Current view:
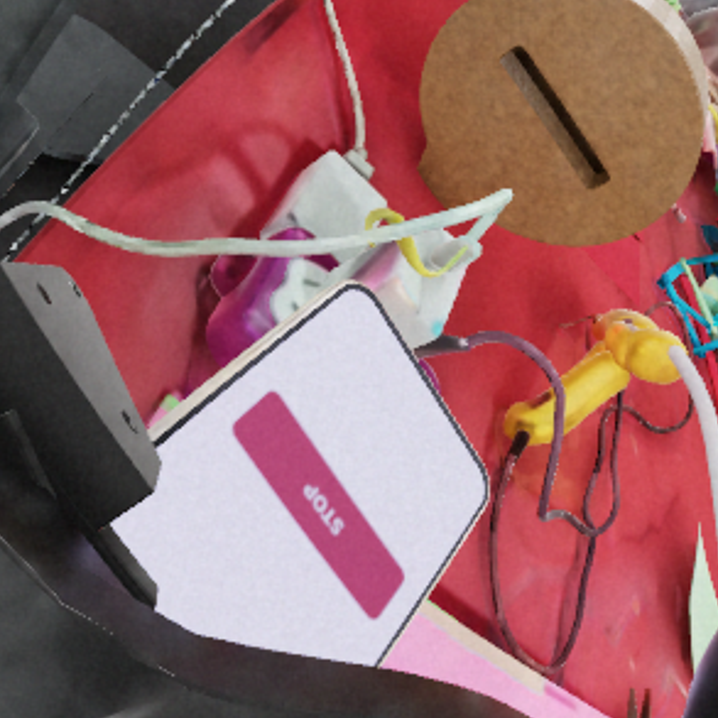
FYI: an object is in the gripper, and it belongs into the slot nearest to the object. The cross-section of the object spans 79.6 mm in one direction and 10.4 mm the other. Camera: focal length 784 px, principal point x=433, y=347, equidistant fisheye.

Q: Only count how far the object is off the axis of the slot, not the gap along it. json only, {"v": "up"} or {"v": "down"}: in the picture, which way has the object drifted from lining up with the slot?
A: {"v": "down"}
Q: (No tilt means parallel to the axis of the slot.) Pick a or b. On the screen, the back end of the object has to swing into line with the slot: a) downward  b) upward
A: a
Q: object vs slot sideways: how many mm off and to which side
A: 10 mm, right
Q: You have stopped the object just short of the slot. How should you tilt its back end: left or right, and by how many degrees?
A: Right, 5°
